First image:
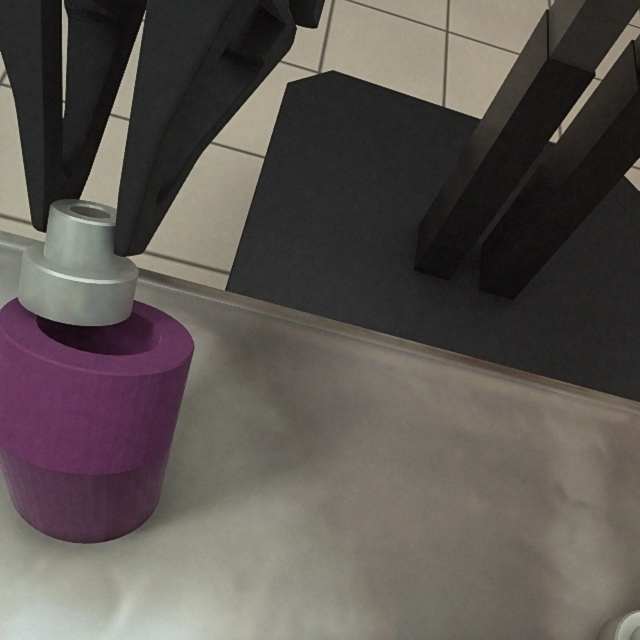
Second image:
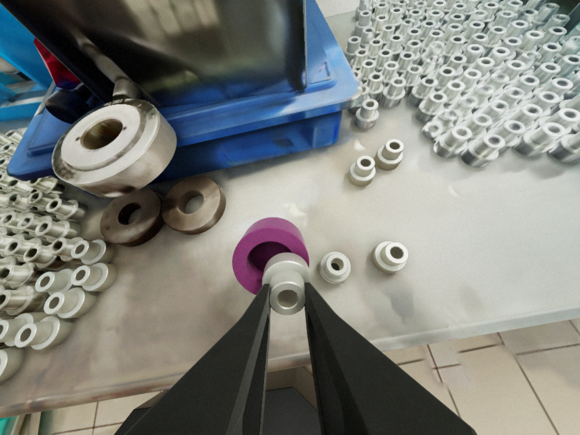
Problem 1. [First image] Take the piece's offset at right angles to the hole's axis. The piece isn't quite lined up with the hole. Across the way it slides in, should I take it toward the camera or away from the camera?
toward

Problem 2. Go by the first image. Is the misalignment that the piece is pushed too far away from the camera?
Yes

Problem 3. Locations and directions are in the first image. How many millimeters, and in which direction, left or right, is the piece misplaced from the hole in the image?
7 mm, left
